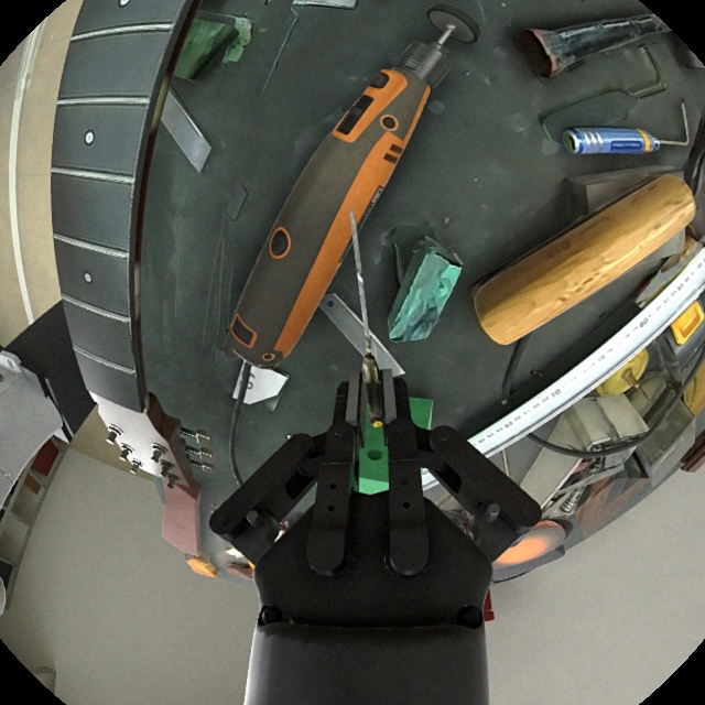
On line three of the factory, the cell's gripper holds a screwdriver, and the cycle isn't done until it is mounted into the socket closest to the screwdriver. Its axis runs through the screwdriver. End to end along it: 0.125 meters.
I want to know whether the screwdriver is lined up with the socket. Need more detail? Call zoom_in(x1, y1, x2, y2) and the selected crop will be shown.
zoom_in(310, 370, 430, 490)
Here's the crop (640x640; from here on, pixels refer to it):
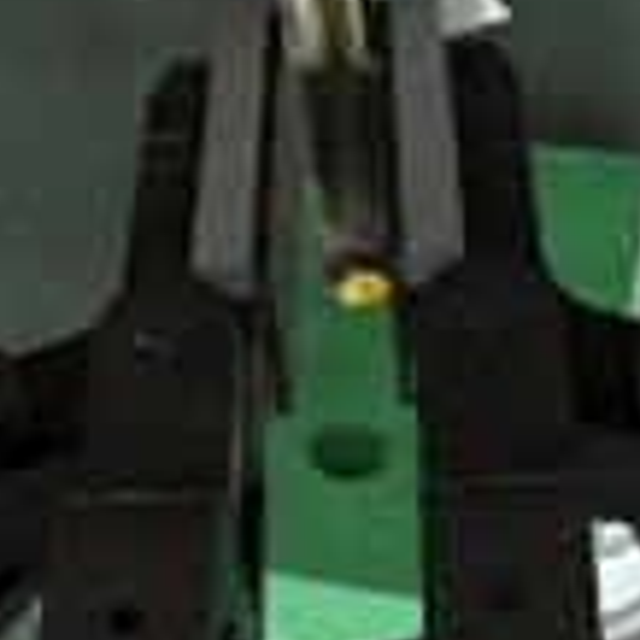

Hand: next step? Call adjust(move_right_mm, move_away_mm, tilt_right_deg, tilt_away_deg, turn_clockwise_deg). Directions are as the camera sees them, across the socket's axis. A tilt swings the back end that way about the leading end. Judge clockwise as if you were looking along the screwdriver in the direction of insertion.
adjust(-3.5, 0.1, 0, -2, 0)
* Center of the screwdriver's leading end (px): x=359, y=288
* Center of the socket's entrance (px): x=348, y=451
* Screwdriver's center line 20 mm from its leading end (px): x=345, y=161
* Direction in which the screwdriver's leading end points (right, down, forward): [0.13, 0.83, 0.55]
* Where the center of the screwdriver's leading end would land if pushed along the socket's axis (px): x=375, y=449
